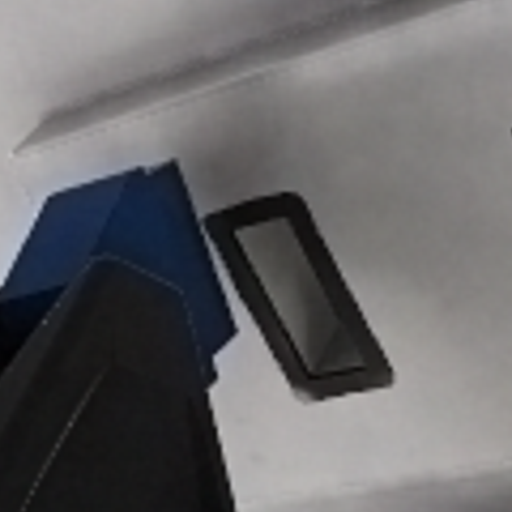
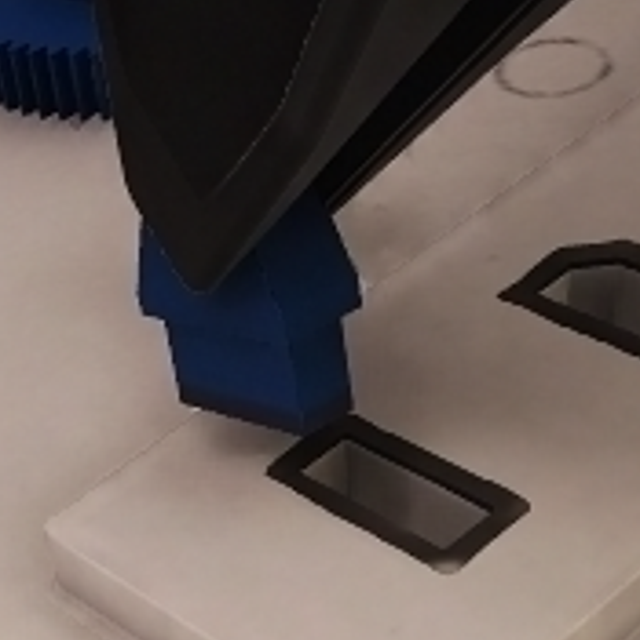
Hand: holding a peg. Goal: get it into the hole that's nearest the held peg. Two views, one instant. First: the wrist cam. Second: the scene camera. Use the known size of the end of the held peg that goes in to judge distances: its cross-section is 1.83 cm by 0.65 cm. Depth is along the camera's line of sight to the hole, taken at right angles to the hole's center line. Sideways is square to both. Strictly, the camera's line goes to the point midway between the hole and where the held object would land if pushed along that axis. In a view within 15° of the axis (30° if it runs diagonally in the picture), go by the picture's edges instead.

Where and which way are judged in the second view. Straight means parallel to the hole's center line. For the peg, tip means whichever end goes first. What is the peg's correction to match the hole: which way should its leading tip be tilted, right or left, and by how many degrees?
Left, 4 degrees
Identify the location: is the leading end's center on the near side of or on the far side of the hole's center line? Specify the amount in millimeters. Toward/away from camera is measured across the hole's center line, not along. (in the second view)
Far side, 5 mm
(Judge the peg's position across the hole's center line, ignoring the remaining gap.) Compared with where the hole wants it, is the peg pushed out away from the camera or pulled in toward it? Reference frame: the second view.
Pushed out
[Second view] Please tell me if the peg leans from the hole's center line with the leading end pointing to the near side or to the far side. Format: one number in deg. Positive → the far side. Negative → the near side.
-15
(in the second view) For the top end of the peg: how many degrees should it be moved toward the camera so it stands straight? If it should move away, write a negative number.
+15°
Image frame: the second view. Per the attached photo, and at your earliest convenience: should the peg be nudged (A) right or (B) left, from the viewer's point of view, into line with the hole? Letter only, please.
A
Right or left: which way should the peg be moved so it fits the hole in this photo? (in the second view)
right
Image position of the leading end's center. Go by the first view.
(179, 254)
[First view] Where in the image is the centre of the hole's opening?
(298, 301)
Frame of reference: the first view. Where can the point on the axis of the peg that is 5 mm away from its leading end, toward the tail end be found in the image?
(158, 270)
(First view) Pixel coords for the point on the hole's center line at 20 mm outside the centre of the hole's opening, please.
(224, 421)
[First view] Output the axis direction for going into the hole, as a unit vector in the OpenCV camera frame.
[0.42, -0.43, 0.80]
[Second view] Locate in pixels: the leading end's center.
(264, 406)
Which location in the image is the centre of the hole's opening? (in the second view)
(393, 488)
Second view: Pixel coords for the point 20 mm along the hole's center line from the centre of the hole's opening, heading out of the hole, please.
(387, 311)
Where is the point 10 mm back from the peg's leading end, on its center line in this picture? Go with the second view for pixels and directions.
(247, 306)
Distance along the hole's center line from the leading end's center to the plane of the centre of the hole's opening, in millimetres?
7 mm
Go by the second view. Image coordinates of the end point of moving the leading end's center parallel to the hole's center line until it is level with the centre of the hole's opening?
(270, 466)
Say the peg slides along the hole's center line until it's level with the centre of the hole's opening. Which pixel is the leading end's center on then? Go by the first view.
(208, 215)
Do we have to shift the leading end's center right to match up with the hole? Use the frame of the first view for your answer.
Yes
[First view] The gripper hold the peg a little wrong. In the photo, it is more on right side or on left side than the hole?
Left side
